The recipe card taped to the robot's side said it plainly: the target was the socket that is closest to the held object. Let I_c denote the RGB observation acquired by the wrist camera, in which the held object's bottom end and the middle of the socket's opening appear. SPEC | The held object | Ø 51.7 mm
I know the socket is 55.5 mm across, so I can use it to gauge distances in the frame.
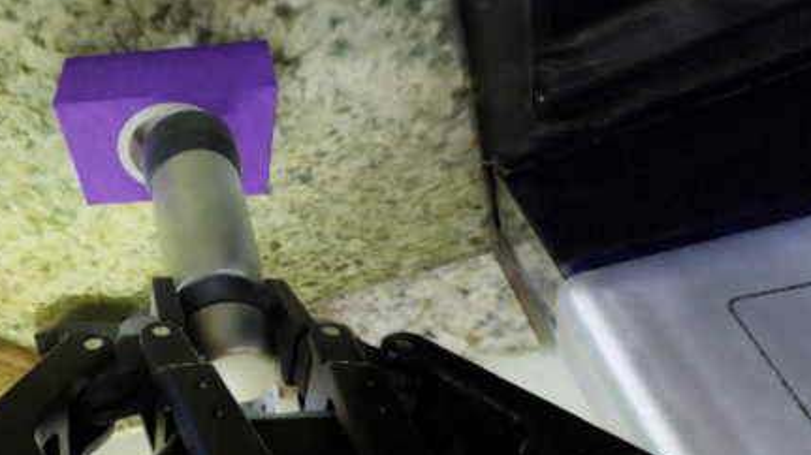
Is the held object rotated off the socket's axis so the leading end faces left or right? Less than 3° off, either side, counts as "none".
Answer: Left
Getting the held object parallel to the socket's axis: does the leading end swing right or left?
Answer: Right
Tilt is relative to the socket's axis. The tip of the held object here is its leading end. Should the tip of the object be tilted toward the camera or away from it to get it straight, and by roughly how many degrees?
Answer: Toward the camera, 11°
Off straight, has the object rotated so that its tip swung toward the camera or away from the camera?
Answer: Away from the camera
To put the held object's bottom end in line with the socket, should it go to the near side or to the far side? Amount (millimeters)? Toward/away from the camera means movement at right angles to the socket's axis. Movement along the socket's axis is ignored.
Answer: Far side, 22.4 mm
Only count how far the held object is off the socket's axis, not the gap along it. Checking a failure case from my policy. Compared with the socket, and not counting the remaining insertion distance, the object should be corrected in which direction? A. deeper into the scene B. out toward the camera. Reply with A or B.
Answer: A
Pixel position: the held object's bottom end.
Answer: (189, 154)
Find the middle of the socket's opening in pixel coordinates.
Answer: (173, 150)
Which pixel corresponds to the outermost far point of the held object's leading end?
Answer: (189, 193)
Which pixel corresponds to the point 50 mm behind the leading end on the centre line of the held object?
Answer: (199, 208)
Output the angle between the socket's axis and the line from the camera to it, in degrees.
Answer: 40°
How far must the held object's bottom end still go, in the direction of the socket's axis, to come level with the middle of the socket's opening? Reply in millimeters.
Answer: 29.5 mm
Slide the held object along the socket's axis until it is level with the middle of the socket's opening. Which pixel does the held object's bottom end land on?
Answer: (188, 120)
